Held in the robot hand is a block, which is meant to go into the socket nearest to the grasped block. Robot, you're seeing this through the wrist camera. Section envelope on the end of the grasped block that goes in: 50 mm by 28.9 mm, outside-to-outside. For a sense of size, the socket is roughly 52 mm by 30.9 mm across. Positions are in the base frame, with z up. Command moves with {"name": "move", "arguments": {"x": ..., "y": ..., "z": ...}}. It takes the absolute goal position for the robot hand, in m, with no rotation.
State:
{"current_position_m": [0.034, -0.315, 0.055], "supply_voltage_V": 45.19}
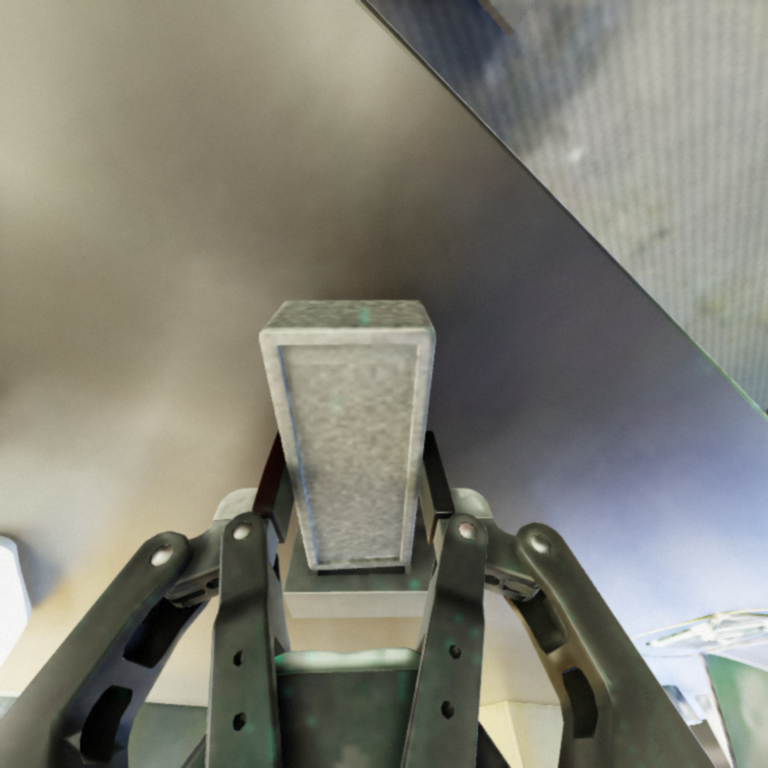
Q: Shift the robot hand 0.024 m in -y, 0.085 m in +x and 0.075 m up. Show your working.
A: Now at [0.034, -0.315, 0.055]
Move by [0.085, -0.024, 0.075]
x: 0.034 + 0.085 = 0.119
y: -0.315 - 0.024 = -0.339
z: 0.055 + 0.075 = 0.130
=> {"name": "move", "arguments": {"x": 0.119, "y": -0.339, "z": 0.130}}
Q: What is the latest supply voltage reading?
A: 45.19 V
